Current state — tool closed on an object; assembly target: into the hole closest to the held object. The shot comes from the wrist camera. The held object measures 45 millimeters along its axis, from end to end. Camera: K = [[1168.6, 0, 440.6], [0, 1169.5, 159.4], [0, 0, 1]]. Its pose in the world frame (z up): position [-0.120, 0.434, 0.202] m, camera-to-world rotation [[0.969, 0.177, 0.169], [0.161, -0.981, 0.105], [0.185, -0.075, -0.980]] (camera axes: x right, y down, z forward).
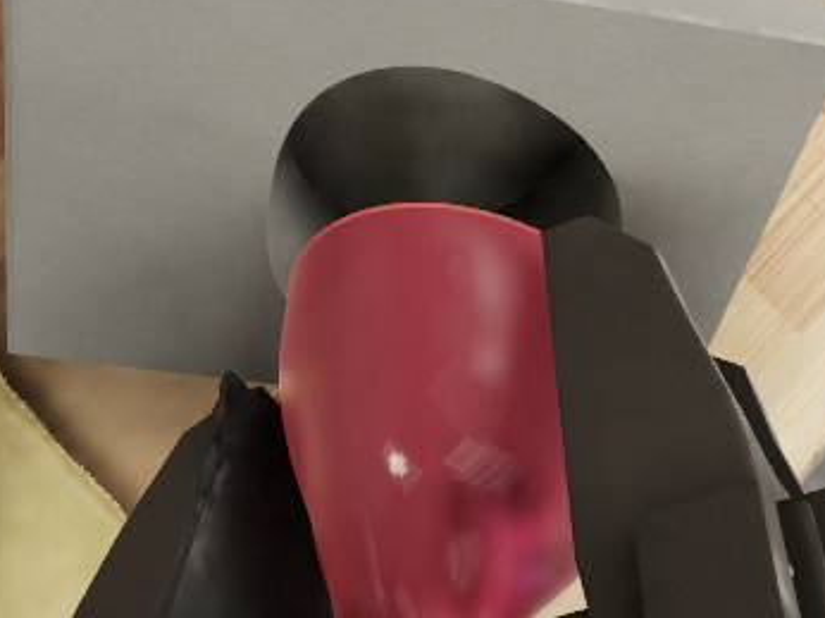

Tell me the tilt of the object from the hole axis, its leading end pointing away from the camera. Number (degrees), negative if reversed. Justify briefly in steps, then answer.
Leading end at (439, 318)
30 mm back along its center line: (448, 550)
If it were straight, that would be at (449, 524)
The difference has a component of 28.9 px away from the camera
At about 6.03 px/mm, that's 28.9 / 6.03 = 4.8 mm
Its tail end leans asin(4.8 / 30) = 9° that way, so its leading end points towards the camera
Final answer: -9
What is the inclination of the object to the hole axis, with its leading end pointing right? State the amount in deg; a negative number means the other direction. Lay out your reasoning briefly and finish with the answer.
Leading end at (439, 318)
30 mm back along its center line: (448, 550)
If it were straight, that would be at (449, 524)
The difference has a component of 2.5 px left
At about 9.73 px/mm, that's 2.5 / 9.73 = 0.3 mm
Its tail end leans asin(0.3 / 30) = 1° that way, so its leading end points right
Final answer: 1
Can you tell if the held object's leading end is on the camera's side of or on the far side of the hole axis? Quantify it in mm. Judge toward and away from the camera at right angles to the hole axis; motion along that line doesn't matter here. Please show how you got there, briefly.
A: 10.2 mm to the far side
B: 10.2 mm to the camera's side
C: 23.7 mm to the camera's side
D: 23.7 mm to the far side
Leading end at (439, 318), hole at (435, 223)
Gap along the axis ≈ 5.8 mm
Pushed straight in, it lands at (438, 286)
Its miss has a component of 63.1 px away from the camera
Scale that way ≈ 6.16 px/mm
Offset = 63.1 / 6.16 = 10.2 mm
Final answer: A
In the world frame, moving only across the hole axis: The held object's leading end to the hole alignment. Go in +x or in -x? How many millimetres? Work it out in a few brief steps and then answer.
Move right ≈ 0.0 mm, along [0.96, 0.21, 0.18]
Move away from the camera ≈ -10.2 mm, along [0.28, -0.73, -0.63]
x: 0.0 × 0.96 + -10.2 × 0.28 = -2.9 mm
Final answer: -x, 2.9 mm
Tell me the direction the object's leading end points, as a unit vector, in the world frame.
[-0.04, 0.77, -0.64]
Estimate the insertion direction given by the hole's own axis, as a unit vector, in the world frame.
[0.00, 0.66, -0.76]
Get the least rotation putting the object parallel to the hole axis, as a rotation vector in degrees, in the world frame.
[-9, -2, -1]
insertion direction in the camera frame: [-0.03, -0.59, 0.81]
